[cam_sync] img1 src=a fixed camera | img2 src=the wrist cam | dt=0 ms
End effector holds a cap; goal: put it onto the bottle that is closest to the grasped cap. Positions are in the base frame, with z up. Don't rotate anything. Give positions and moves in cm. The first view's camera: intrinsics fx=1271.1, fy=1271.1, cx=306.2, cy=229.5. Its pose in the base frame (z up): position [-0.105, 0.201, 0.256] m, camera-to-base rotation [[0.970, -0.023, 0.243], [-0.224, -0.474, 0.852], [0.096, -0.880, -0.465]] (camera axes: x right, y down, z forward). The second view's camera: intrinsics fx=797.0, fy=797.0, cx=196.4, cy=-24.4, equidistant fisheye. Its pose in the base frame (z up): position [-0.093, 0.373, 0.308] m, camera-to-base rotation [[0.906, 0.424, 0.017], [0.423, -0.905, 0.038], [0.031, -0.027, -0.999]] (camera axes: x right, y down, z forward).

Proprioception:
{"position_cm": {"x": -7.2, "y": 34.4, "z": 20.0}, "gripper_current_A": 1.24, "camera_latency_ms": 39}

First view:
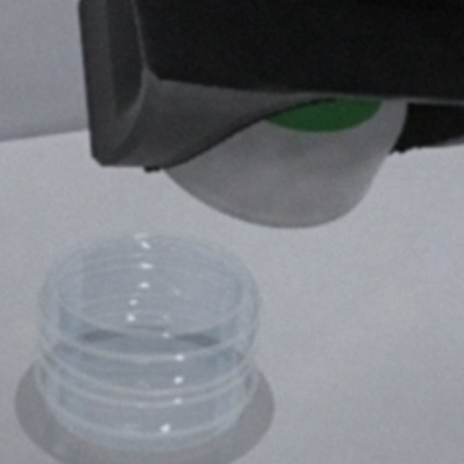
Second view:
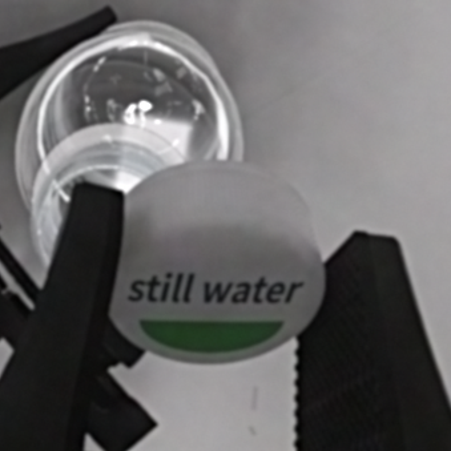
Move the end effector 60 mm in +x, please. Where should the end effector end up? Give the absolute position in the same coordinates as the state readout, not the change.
{"x": -1.2, "y": 34.4, "z": 20.0}
